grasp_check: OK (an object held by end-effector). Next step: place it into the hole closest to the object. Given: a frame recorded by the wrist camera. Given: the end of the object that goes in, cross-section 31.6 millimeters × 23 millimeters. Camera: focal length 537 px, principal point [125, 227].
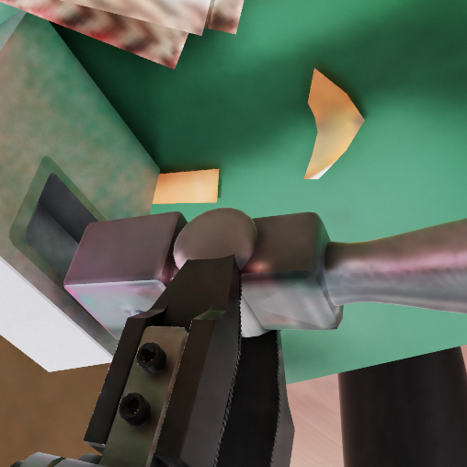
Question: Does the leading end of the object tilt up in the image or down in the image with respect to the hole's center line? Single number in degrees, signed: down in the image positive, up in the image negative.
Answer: -9
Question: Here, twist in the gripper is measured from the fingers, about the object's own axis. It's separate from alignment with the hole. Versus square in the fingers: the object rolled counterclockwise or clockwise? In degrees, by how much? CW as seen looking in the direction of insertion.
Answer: counterclockwise, 1°
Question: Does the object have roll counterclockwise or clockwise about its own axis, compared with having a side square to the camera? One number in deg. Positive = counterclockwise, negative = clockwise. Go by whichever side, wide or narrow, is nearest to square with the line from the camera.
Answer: -36
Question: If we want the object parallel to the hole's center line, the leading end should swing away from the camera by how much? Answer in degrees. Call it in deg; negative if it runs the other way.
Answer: -2
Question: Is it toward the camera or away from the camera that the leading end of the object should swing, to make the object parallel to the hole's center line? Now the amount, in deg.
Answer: toward, 2°
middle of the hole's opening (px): [76, 241]
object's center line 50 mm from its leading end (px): [262, 273]
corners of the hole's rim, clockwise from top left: [51, 169], [119, 244], [100, 313], [21, 239]
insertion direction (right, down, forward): [-0.81, 0.26, 0.53]
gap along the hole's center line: 5.6 mm
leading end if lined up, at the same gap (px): [90, 237]
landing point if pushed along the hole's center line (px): [87, 286]
